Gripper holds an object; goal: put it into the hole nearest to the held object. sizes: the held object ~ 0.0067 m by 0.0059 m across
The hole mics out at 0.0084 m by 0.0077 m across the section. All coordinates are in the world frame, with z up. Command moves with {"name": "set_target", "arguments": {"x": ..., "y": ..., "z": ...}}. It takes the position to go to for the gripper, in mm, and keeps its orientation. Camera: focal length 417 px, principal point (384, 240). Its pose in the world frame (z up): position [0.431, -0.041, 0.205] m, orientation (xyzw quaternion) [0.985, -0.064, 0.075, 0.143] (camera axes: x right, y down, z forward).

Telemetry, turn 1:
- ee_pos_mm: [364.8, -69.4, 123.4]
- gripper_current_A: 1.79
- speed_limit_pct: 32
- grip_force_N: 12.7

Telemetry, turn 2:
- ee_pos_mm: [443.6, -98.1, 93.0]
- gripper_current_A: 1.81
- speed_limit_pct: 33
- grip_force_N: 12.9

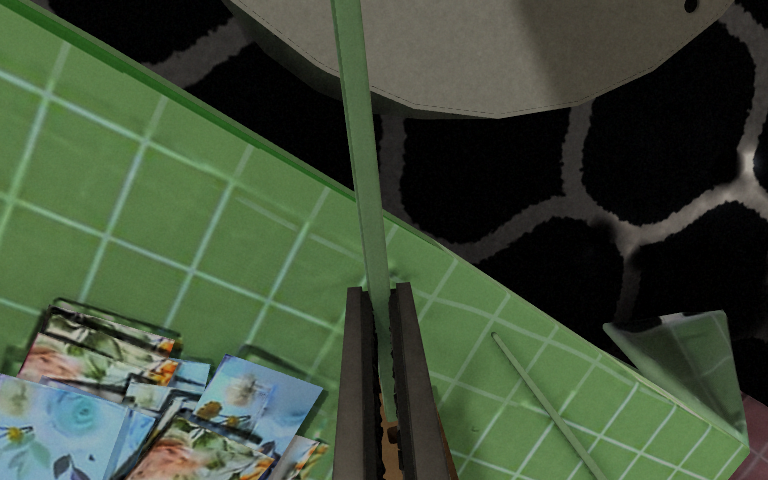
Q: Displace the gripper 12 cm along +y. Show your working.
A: Now at [443.6, -98.1, 93.0]
Move by [0.0, 120.0, 0.0]
x: 443.6 + 0.0 = 443.6
y: -98.1 + 120.0 = 21.9
z: 93.0 + 0.0 = 93.0
Final answer: {"name": "set_target", "arguments": {"x": 443.6, "y": 21.9, "z": 93.0}}
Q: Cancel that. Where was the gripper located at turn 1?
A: [364.8, -69.4, 123.4]
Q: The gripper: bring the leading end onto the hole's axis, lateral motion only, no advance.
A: {"name": "set_target", "arguments": {"x": 444.6, "y": -96.8, "z": 90.7}}
